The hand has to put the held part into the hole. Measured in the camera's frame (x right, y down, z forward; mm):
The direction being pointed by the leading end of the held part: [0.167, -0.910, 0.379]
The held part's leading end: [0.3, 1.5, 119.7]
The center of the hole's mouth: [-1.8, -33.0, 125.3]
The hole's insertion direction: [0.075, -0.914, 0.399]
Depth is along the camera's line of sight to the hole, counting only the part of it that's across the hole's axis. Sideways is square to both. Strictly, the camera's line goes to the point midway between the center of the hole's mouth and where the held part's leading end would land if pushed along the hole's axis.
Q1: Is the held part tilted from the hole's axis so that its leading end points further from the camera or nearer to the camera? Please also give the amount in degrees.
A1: 1° nearer

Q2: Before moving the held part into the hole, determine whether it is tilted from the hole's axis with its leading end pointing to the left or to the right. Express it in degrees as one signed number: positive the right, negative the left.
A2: 5

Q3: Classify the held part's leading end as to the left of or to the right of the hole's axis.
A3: right

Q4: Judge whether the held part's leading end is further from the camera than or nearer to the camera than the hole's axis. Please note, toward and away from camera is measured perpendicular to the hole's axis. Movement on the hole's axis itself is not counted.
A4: further
